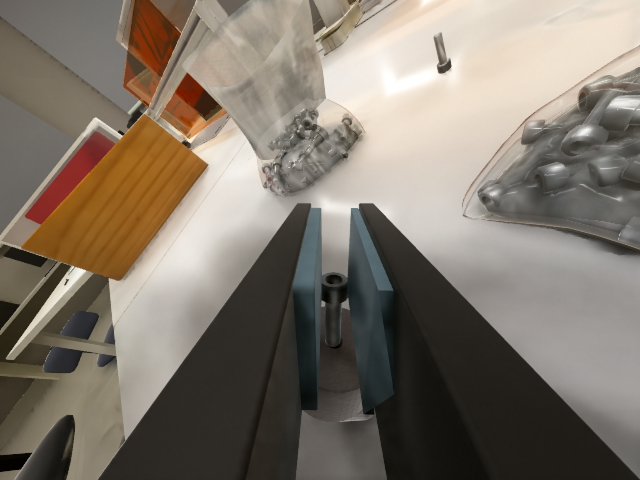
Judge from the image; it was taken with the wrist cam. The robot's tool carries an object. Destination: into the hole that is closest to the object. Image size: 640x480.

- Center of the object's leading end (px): (332, 341)
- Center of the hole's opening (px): (334, 340)
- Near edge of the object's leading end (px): (331, 347)
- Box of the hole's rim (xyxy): [325, 333, 342, 348]
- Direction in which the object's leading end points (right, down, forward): [0.01, 0.92, 0.39]
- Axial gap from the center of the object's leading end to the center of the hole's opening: 2.6 mm
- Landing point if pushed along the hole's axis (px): (331, 345)
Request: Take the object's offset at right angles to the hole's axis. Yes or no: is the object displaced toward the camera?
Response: Yes
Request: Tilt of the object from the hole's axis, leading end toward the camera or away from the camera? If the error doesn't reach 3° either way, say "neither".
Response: Toward
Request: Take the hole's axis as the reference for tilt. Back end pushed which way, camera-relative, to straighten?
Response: Toward the camera.
